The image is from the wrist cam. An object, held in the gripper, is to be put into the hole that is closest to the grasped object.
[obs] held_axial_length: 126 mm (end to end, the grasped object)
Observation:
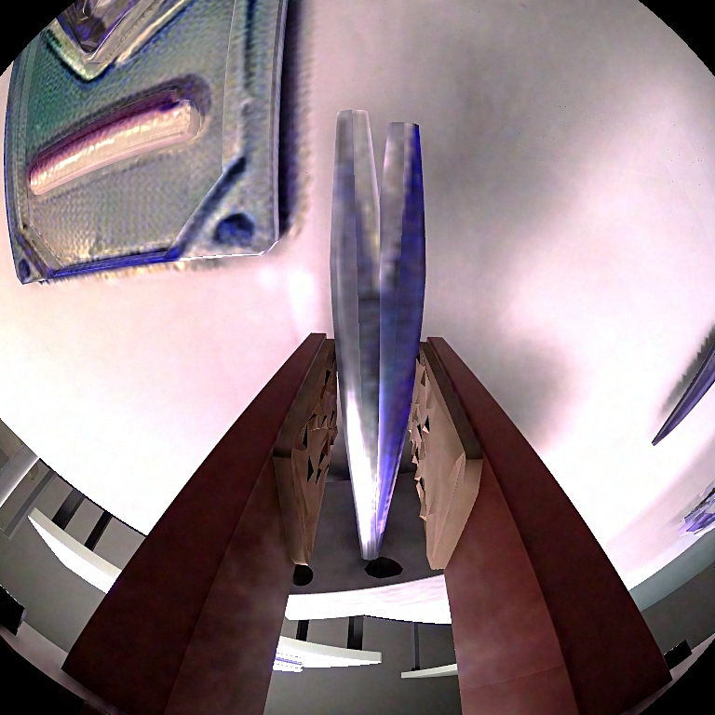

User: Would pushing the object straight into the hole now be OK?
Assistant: No. Swing the object's rear end 4° to the near side, pivoting on its leading end. Shift the object 5.0 mm right and 3.9 mm to the near side. Then slide it straight in.
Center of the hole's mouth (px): [383, 567]
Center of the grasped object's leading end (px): [369, 556]
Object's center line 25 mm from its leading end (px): [371, 517]
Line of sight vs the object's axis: 30°
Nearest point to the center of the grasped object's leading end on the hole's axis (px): [383, 566]
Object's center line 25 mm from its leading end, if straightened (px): [371, 522]
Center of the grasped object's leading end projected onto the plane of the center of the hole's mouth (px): [369, 556]
